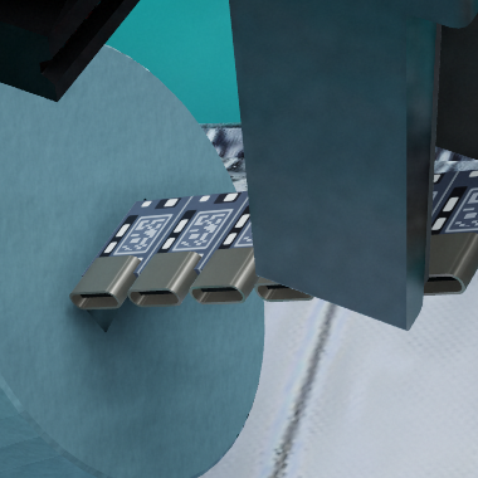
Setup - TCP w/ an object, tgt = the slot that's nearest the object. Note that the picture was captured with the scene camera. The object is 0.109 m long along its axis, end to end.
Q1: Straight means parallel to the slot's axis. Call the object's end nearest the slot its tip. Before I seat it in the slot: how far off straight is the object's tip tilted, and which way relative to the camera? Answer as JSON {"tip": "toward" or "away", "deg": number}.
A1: {"tip": "away", "deg": 7}
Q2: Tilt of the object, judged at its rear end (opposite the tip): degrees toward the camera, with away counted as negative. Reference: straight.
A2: 7°
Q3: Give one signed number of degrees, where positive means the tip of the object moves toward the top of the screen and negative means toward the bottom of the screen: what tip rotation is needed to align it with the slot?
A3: -10
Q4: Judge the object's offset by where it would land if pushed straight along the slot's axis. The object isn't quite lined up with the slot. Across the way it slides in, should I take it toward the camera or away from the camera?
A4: away
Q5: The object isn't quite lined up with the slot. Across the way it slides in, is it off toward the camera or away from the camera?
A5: toward
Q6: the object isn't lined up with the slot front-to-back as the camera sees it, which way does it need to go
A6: back, away from the camera
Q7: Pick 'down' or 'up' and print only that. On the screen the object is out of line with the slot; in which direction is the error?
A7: up
